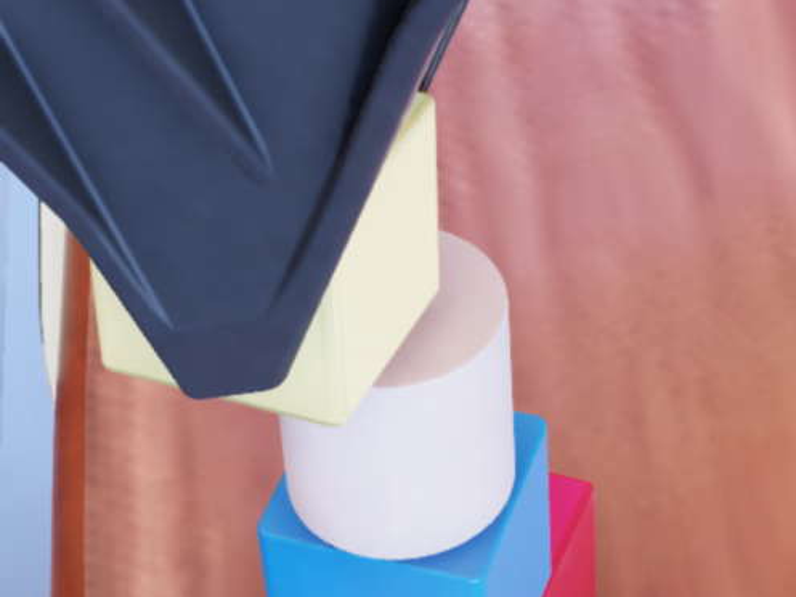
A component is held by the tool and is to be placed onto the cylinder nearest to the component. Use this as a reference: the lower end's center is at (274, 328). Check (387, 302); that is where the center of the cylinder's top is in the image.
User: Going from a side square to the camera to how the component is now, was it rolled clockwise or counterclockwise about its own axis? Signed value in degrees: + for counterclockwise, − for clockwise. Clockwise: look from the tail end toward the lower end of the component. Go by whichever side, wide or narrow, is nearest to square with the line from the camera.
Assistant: -28.3

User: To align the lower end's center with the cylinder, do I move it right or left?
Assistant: Right

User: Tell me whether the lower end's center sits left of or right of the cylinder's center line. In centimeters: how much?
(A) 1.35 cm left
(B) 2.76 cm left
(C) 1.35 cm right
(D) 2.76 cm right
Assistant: A

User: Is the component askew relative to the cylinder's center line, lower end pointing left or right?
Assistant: Left
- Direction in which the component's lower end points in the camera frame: [-0.01, 0.82, 0.57]
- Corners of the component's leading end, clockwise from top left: (211, 230), (444, 287), (343, 435), (96, 371)

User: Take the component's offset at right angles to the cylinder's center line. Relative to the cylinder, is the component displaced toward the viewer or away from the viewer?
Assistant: Toward the viewer
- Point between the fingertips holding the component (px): (287, 299)
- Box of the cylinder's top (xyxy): [266, 221, 509, 388]

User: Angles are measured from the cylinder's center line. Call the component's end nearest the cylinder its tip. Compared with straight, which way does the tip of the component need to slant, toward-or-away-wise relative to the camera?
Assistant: Away from the camera

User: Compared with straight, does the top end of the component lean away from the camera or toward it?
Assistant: away
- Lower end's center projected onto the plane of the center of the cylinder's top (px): (276, 346)
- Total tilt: 5.9°
